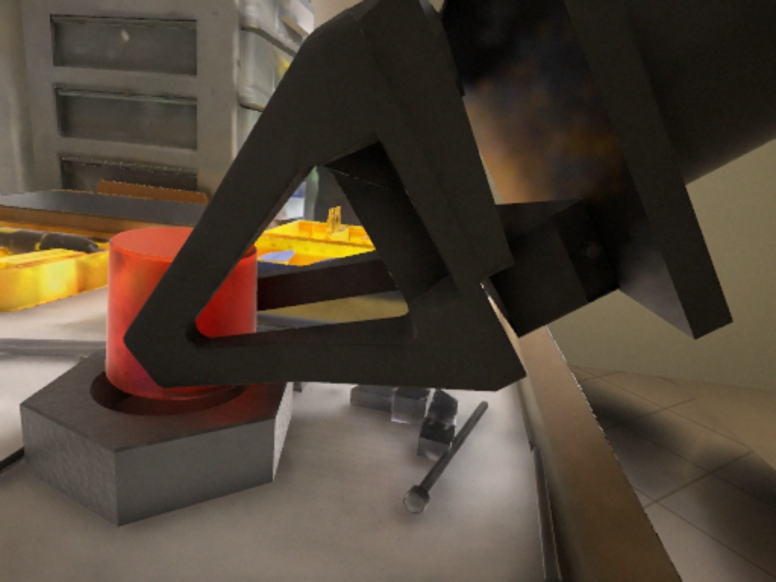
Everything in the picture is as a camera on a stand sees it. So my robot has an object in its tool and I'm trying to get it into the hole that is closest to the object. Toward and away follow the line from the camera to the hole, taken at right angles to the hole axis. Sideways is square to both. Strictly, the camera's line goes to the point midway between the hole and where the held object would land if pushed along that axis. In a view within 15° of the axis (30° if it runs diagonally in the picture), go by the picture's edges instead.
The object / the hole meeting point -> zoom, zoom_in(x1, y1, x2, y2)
zoom_in(10, 240, 320, 550)
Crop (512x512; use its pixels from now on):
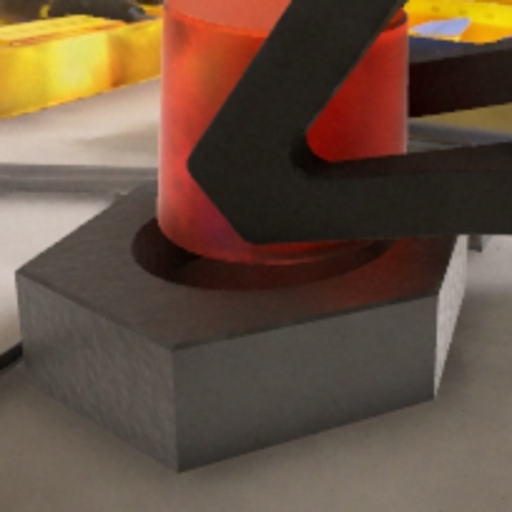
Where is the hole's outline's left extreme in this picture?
(132, 240)
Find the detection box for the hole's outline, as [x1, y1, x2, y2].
[131, 183, 401, 290]
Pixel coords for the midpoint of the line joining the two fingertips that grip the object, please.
(271, 141)
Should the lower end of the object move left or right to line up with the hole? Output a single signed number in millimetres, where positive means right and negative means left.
-2.0
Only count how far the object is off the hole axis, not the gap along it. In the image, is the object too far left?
No
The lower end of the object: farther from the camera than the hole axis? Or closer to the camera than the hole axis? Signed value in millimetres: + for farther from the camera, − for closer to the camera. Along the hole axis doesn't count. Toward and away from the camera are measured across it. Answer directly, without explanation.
5.0
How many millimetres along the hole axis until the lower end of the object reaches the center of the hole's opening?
1.9 mm
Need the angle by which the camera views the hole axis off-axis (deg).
65
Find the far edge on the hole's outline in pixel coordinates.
(275, 184)
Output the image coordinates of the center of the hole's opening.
(275, 229)
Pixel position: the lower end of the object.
(289, 204)
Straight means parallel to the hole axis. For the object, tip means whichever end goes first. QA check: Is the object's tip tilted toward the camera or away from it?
The tip is tilted 4° away from the camera.
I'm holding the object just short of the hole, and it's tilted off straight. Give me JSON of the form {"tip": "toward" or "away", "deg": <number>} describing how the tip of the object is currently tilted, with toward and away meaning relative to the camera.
{"tip": "away", "deg": 4}
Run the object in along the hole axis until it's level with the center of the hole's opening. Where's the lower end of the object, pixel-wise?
(289, 215)
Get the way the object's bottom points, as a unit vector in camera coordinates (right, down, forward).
[-0.14, 0.94, 0.30]
